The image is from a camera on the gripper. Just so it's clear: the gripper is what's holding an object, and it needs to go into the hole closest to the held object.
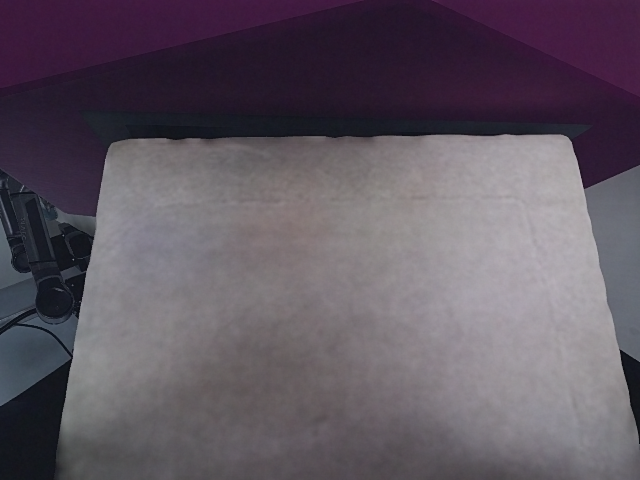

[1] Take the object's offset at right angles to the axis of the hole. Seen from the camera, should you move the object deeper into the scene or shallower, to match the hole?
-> Deeper
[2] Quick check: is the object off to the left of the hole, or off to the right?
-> It's off to the right.
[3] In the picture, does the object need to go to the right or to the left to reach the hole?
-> It needs to go to the left.
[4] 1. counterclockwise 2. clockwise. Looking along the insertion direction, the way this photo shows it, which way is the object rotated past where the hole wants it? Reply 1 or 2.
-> 1
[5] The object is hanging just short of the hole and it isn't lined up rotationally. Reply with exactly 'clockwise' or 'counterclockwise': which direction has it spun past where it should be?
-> counterclockwise
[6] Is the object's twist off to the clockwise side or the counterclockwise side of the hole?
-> counterclockwise
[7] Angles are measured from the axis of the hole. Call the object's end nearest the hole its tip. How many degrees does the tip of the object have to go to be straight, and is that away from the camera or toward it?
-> 16°, toward the camera
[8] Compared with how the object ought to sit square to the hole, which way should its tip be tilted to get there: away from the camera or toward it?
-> Toward it
